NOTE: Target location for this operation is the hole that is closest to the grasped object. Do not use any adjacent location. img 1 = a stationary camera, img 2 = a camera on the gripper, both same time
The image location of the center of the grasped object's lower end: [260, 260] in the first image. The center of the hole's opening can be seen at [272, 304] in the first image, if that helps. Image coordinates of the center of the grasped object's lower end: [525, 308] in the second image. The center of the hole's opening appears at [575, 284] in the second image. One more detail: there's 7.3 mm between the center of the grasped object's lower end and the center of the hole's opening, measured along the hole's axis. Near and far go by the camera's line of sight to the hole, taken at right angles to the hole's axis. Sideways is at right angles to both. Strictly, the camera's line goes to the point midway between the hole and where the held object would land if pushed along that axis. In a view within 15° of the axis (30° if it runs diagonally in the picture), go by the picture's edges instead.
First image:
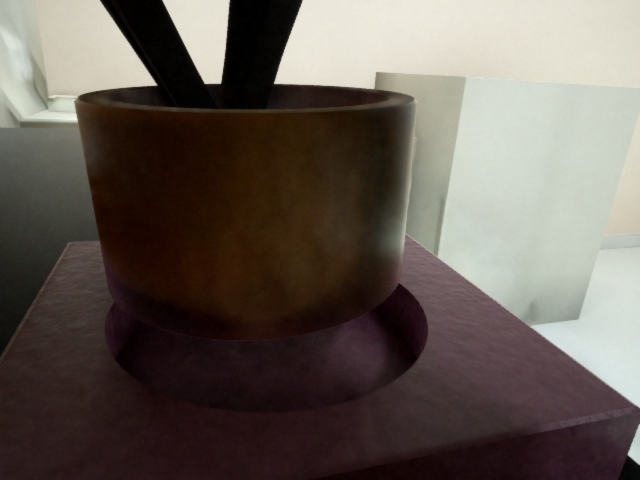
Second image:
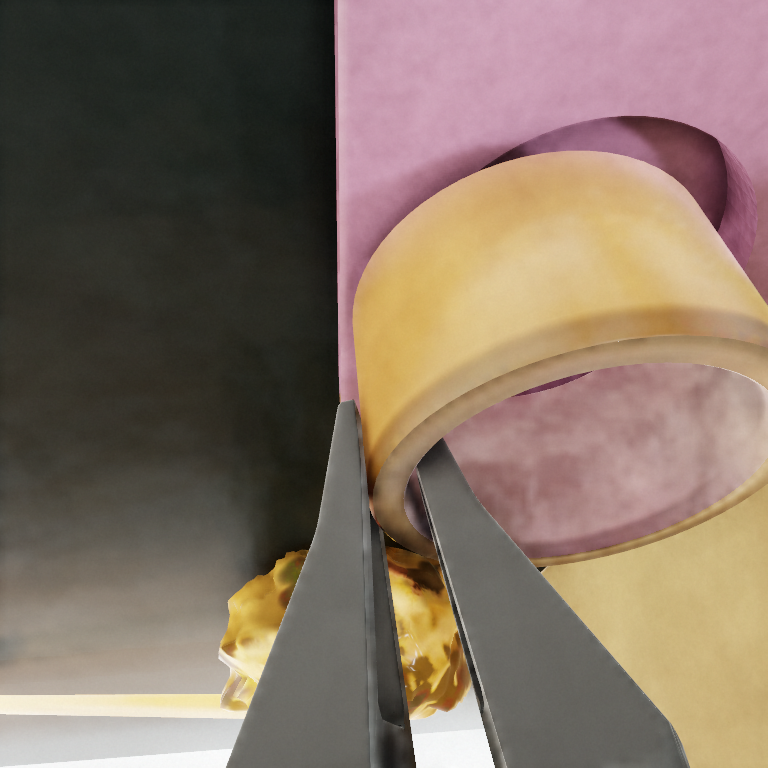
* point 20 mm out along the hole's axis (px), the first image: [274, 236]
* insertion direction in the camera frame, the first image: [-0.06, 0.94, 0.35]
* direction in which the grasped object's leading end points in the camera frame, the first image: [-0.02, 0.92, 0.38]
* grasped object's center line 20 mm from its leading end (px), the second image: [547, 372]
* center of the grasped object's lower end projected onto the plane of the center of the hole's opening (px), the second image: [519, 289]
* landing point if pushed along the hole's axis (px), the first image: [260, 282]

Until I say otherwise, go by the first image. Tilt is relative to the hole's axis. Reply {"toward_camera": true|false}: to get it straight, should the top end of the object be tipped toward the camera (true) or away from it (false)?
{"toward_camera": false}

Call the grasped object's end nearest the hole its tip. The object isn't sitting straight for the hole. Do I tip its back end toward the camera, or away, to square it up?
Away

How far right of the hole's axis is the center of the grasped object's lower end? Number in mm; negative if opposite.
-3.8

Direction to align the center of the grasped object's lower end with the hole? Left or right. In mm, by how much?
right, 3.8 mm

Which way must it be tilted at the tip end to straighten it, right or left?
left

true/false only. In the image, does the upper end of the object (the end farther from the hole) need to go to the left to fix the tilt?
false

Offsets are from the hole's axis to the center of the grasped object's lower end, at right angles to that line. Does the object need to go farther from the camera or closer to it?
Closer to the camera, by 13.7 mm.
